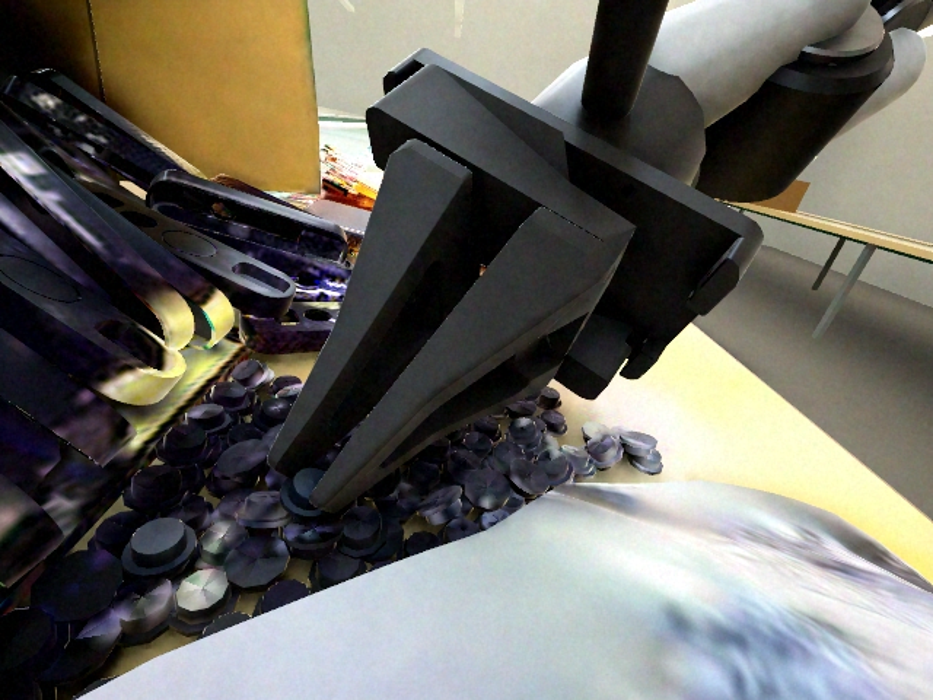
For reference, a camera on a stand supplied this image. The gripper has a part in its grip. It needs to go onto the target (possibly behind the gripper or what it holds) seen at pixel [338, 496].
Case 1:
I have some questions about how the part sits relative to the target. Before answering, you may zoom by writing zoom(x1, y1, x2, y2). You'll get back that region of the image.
zoom(190, 380, 380, 570)
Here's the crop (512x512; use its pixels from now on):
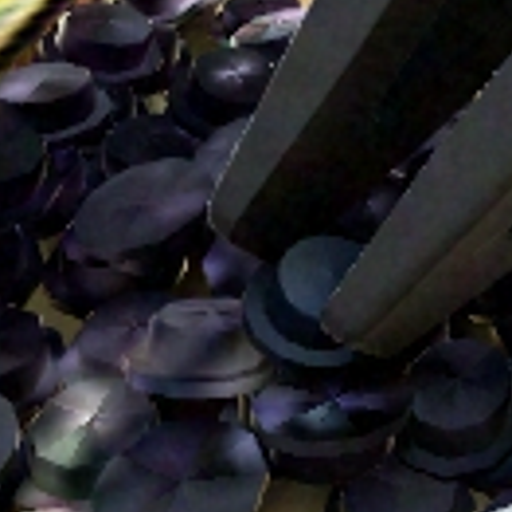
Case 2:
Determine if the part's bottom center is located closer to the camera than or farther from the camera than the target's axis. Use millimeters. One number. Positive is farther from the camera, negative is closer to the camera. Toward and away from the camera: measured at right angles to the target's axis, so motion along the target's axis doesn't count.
-5
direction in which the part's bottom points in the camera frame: [-0.43, 0.80, 0.43]
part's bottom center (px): (316, 313)
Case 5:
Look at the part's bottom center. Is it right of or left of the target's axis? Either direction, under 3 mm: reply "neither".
left
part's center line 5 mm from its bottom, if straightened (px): (318, 271)
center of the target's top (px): (398, 314)
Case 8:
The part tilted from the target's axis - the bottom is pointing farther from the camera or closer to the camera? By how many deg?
5° farther
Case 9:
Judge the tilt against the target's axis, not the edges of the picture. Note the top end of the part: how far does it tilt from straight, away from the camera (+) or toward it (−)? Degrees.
-5°
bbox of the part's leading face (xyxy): [240, 255, 388, 376]
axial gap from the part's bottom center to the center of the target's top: 6 mm
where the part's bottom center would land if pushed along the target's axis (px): (314, 360)
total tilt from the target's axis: 15°
